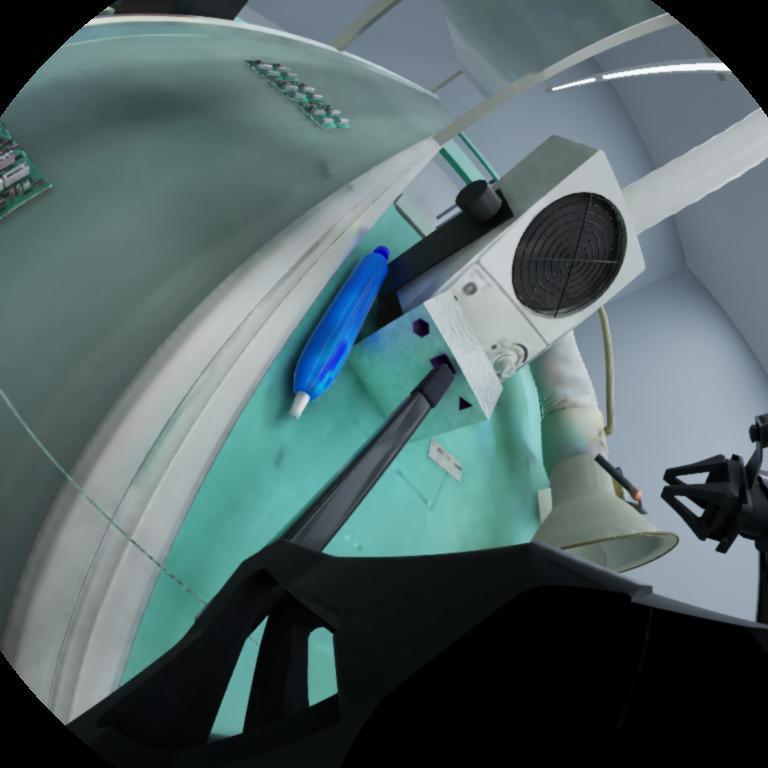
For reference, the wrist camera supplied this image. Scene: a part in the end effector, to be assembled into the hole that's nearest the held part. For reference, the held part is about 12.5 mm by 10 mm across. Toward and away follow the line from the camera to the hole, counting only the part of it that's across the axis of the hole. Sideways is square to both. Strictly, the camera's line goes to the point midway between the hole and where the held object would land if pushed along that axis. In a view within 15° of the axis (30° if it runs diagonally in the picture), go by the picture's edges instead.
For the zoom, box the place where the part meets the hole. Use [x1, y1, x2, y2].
[410, 310, 510, 410]
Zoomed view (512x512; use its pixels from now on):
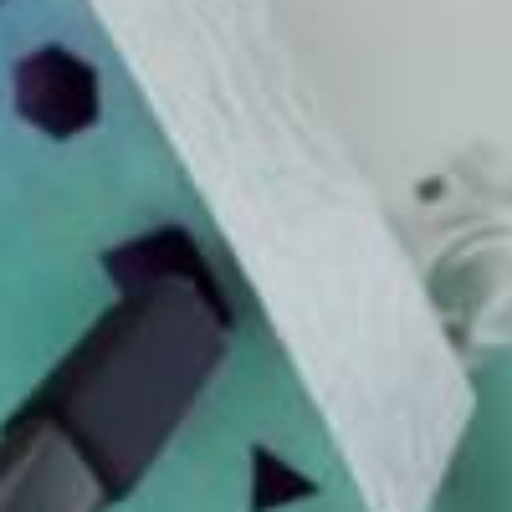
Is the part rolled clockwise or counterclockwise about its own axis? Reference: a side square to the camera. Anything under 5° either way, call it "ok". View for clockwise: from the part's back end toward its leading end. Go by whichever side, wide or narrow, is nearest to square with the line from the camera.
clockwise
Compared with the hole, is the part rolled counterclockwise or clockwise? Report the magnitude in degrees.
5.4° counterclockwise
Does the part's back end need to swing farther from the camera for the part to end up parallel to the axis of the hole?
yes
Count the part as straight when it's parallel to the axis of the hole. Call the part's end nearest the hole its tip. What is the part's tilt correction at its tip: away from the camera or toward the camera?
The tip needs 2.8° toward the camera.
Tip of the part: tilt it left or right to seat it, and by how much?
Right by 1.6°
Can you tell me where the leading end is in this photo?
(177, 323)
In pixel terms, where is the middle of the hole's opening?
(170, 290)
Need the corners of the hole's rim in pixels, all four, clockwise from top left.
(104, 258), (180, 222), (237, 324), (160, 356)
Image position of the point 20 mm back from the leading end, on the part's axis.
(121, 394)
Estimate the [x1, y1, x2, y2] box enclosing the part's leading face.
[117, 263, 238, 382]
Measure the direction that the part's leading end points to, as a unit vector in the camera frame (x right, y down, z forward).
[0.46, -0.40, 0.80]
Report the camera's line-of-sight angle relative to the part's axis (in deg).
28.5
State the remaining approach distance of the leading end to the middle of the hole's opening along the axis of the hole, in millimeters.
6 mm
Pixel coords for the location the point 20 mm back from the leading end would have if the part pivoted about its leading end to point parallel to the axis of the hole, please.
(111, 396)
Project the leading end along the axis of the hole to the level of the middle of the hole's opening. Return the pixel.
(194, 304)
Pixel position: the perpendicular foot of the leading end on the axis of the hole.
(153, 309)
